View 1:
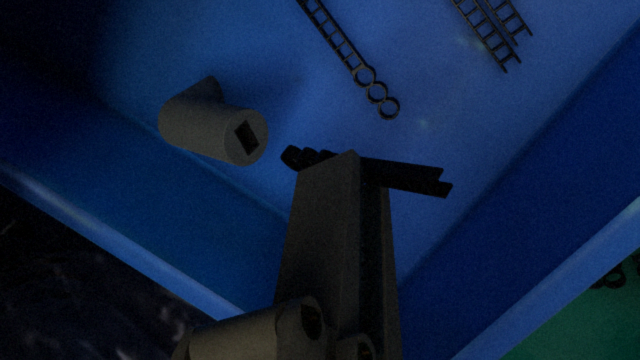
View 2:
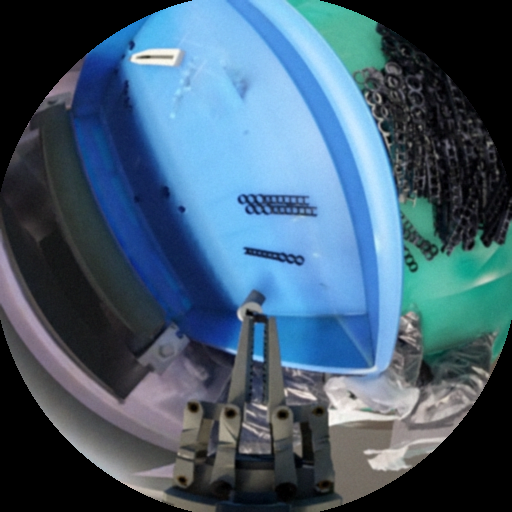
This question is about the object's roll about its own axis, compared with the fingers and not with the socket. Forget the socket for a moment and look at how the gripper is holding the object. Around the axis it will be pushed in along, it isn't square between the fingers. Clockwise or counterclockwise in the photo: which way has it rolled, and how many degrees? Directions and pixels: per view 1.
clockwise, 5 degrees

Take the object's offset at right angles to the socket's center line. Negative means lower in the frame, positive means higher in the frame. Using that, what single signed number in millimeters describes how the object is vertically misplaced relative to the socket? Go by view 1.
-3.2 mm

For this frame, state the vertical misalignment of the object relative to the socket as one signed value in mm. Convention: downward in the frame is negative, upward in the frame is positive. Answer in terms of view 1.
-3.2 mm

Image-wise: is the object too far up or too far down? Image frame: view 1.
Too far down

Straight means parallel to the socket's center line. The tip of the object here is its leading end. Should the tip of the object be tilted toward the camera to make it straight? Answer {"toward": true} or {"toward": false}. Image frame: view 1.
{"toward": true}

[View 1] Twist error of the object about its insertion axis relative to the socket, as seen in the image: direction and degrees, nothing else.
counterclockwise 9°

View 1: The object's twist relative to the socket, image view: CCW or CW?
CCW

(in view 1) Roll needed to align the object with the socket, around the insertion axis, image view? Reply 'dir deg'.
cw 9

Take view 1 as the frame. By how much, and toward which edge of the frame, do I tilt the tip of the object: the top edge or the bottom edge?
4° toward the top edge

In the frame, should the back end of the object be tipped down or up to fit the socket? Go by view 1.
down

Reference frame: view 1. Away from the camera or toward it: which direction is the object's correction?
Toward the camera.

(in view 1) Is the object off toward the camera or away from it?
away
